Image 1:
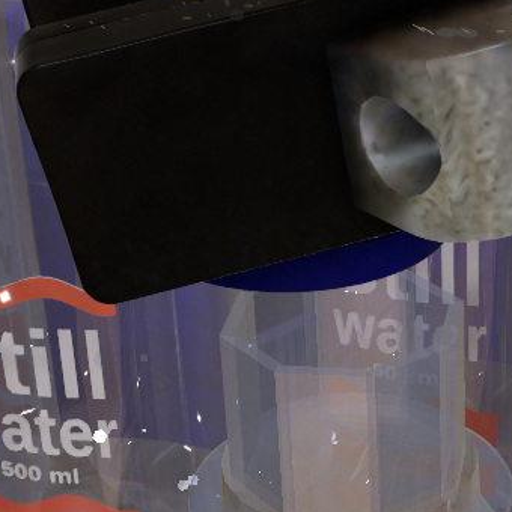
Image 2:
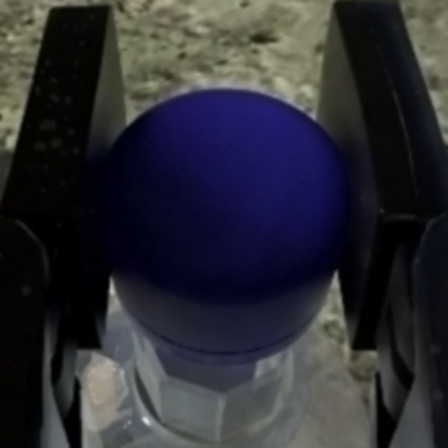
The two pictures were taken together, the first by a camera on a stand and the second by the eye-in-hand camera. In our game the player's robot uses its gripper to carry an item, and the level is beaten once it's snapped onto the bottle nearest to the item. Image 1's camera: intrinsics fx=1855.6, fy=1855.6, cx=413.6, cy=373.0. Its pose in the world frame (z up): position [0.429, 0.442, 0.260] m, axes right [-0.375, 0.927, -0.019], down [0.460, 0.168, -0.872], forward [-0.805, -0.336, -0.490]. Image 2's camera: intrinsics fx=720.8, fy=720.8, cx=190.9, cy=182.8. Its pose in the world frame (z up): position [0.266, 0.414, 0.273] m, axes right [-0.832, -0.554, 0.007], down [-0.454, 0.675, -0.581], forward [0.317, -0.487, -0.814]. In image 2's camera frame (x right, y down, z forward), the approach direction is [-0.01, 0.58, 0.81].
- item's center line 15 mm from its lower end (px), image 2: [224, 199]

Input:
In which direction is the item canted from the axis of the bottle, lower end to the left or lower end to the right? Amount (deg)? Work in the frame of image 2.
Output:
0.7 degrees right
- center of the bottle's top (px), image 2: [215, 321]
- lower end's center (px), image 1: [298, 221]
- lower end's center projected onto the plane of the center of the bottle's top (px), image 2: [218, 297]

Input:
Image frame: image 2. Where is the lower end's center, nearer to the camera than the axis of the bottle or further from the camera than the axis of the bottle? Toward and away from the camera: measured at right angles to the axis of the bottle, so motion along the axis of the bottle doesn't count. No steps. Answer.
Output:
further

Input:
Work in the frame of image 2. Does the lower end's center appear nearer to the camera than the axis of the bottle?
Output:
no
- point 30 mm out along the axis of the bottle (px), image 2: [225, 203]
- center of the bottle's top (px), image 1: [343, 317]
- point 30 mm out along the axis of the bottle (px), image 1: [330, 14]
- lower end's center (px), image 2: [220, 262]
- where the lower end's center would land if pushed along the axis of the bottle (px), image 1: [303, 320]
